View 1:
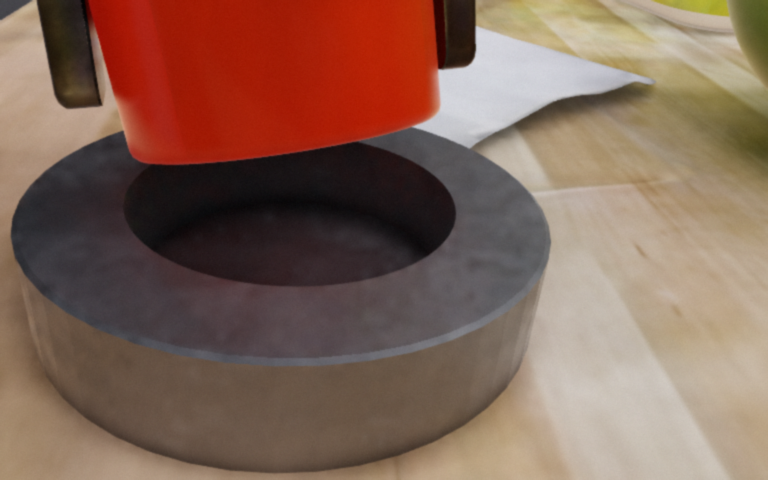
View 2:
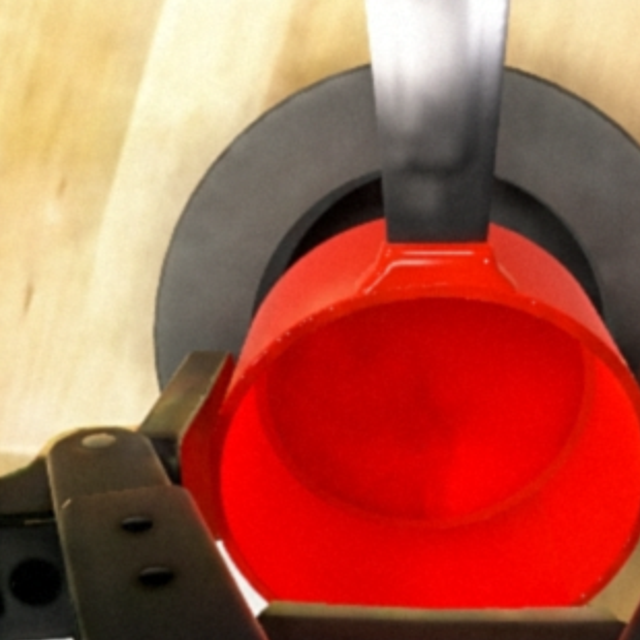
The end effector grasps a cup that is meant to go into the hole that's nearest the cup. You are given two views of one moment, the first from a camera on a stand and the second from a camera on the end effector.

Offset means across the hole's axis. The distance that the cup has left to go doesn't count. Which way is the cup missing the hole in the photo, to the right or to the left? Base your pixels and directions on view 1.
It's missing it to the left.
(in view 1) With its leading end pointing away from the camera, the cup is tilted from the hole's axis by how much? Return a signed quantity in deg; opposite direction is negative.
-16
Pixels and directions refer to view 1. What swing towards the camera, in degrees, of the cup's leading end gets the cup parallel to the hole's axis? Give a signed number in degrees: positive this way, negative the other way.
-16
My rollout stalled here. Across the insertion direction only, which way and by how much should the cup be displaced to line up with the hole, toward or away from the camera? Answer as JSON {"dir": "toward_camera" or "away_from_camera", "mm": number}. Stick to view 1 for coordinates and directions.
{"dir": "toward_camera", "mm": 4.2}
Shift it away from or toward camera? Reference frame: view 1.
Toward
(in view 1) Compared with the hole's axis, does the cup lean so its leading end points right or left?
Right
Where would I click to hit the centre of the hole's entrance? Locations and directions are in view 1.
(295, 195)
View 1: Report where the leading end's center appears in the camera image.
(290, 134)
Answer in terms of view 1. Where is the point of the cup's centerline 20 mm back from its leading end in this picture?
(271, 28)
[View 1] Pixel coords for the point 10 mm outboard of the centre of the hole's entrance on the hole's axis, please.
(296, 148)
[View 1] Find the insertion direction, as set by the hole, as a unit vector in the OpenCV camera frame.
[-0.08, 0.86, 0.50]
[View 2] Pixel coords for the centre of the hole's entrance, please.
(430, 348)
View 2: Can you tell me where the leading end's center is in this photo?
(425, 384)
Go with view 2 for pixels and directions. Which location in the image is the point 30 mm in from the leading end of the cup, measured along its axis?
(434, 488)
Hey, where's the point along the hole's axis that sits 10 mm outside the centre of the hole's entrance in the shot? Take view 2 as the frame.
(425, 357)
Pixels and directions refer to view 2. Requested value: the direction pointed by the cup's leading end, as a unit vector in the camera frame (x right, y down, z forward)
[-0.01, -0.43, 0.90]
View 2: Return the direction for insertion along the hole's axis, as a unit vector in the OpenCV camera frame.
[0.11, -0.13, 0.99]
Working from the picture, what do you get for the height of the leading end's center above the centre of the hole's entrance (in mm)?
11.2 mm
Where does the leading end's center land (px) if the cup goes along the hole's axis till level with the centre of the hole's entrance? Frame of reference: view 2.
(430, 373)
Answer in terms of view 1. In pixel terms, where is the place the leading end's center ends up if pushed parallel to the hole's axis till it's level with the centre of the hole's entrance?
(289, 185)
